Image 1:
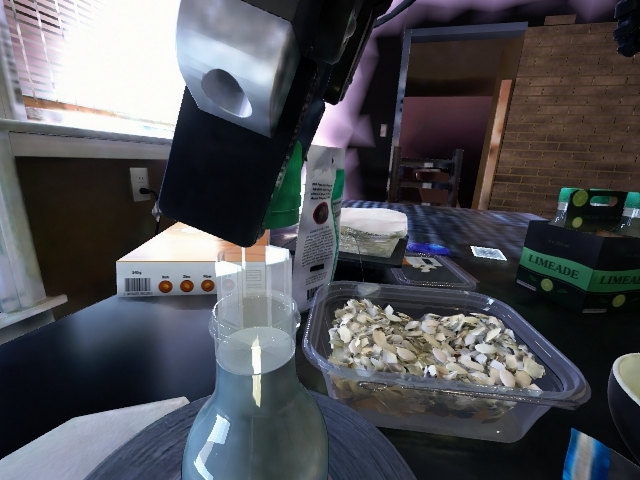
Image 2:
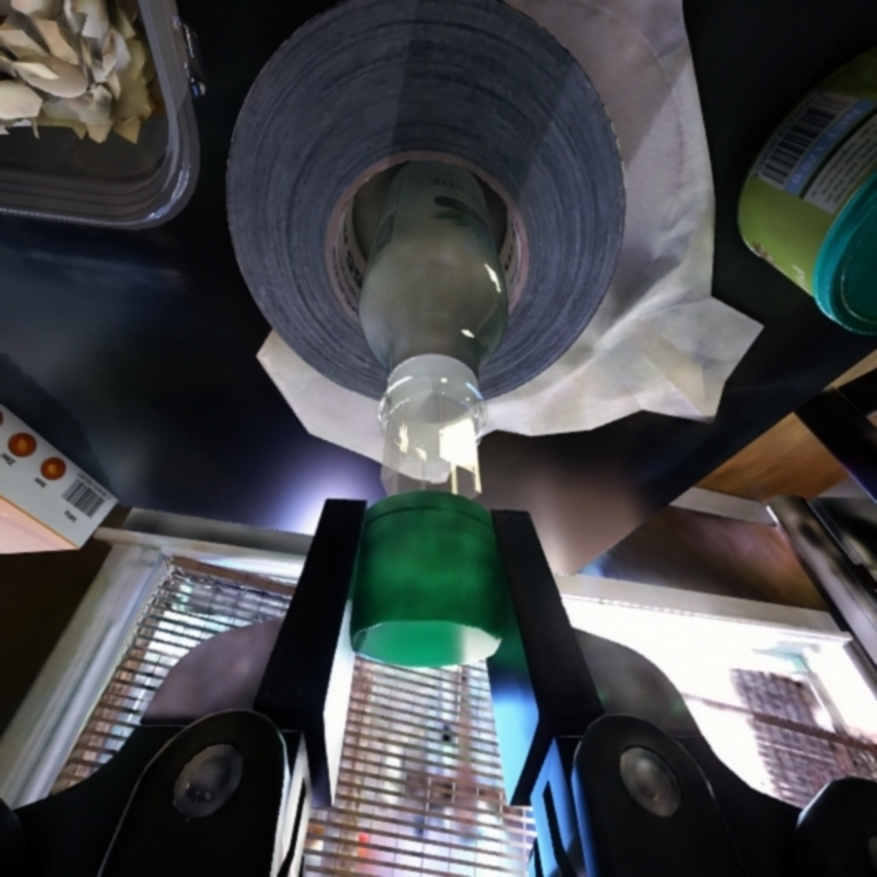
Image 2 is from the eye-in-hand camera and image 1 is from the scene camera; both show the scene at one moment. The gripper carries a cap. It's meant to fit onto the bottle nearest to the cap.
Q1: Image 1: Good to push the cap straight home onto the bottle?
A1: Yes. It's lined up and straight, so slide it straight on.
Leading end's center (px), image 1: [251, 219]
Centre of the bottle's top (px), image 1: [254, 254]
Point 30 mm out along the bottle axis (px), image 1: [252, 139]
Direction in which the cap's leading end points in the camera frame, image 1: [-0.05, 0.97, 0.25]
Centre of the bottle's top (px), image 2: [431, 486]
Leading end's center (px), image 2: [427, 529]
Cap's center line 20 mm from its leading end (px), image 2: [424, 642]
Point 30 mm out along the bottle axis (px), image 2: [429, 643]
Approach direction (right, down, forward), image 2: [0.00, -0.73, 0.68]
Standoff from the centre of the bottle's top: 10 mm
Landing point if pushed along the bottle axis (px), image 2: [428, 488]
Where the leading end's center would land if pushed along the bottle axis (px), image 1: [252, 253]
